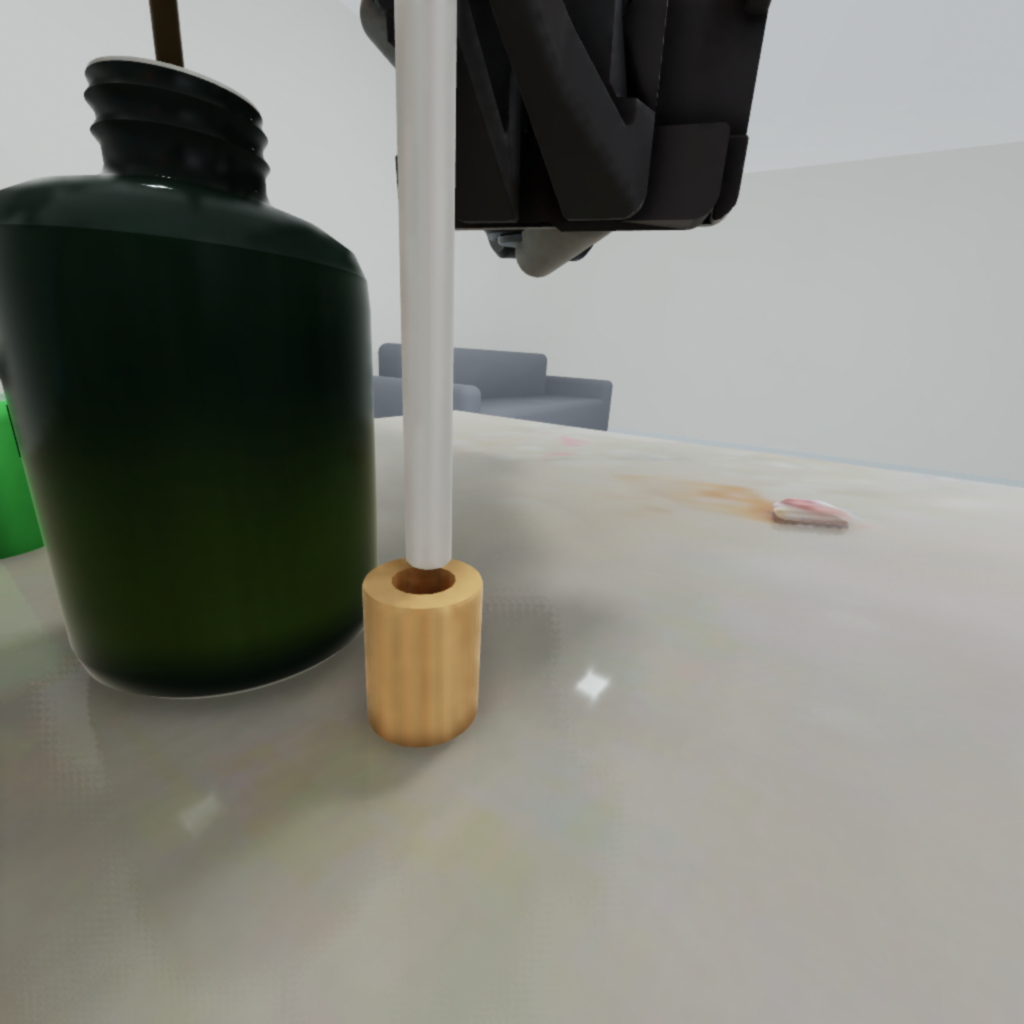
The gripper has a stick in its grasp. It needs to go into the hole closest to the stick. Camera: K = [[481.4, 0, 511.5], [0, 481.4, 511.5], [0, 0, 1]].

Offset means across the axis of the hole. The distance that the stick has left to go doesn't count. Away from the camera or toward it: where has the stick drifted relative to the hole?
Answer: Away from it

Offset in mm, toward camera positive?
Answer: -2 mm

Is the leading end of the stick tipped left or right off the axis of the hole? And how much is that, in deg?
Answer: right, 1°
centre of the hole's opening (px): (423, 579)
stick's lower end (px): (428, 561)
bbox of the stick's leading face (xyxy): [406, 552, 451, 571]
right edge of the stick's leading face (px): (451, 561)
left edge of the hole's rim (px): (391, 580)
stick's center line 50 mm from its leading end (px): (426, 245)
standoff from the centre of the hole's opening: 3 mm
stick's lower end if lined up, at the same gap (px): (423, 565)
